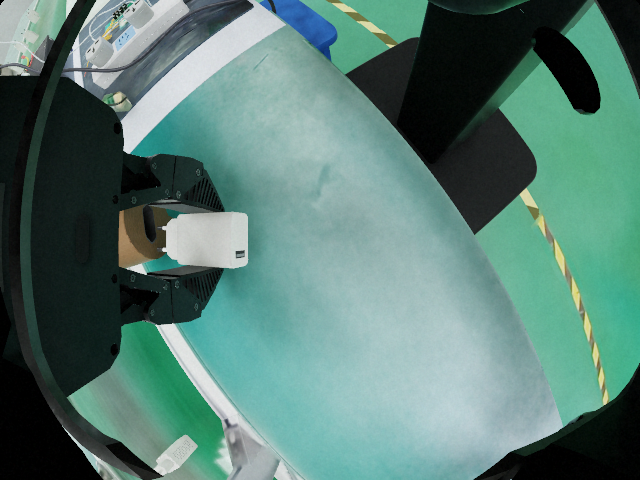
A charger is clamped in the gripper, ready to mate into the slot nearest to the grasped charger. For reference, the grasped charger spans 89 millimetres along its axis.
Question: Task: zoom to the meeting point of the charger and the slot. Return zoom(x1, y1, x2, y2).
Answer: zoom(90, 150, 260, 320)
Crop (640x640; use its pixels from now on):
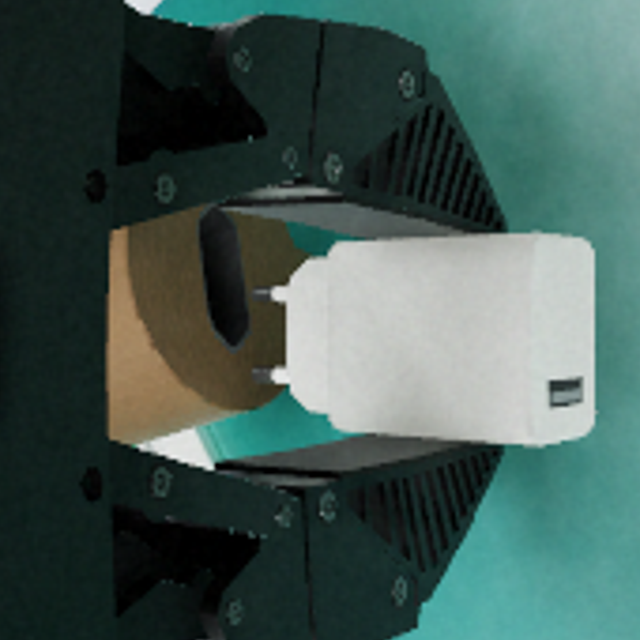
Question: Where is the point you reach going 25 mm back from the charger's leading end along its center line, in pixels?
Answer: (325, 335)
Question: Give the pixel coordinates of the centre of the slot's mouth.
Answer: (223, 275)
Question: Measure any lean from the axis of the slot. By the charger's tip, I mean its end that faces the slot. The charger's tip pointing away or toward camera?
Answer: away
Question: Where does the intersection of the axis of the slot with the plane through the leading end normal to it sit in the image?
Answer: (238, 269)
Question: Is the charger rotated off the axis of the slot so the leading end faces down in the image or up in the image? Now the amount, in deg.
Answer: Up, 12°
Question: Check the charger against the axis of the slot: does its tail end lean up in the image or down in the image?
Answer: Down
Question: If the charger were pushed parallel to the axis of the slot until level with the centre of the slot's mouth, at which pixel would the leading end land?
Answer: (238, 339)
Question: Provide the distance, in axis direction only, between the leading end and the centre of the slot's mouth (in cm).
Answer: 0.51 cm
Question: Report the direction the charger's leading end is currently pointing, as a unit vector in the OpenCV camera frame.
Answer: [-0.97, -0.01, 0.25]
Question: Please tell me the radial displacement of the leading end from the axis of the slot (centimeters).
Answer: 1.56 cm
